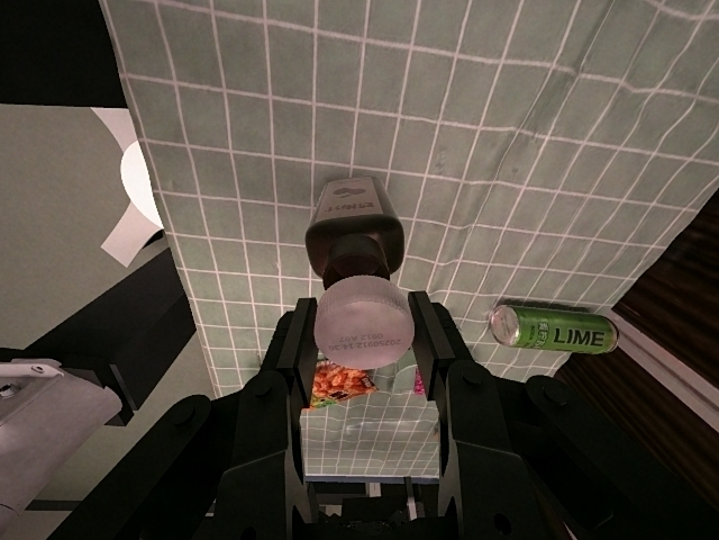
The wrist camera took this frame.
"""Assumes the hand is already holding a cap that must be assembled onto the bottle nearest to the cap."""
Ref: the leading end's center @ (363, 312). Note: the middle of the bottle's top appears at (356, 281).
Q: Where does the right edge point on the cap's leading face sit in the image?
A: (408, 310)
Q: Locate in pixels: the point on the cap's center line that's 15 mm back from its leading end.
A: (364, 338)
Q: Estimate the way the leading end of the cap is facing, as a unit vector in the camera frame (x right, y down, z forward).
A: [-0.02, -0.53, 0.85]
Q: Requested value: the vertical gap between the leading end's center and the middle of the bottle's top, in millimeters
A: 18.7 mm
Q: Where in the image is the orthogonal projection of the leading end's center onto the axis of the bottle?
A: (357, 306)
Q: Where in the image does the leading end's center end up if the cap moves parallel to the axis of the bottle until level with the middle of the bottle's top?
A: (361, 288)
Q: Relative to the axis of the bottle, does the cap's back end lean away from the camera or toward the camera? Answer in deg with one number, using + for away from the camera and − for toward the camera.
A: 0
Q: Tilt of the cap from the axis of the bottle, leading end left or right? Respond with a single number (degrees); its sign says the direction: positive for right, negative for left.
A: 0
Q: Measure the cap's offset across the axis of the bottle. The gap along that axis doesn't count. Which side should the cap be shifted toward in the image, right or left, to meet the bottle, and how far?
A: Left, 2.6 mm
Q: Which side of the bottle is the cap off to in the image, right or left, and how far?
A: Right, 2.6 mm
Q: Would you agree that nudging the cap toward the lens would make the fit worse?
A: No
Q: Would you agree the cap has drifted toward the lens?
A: No
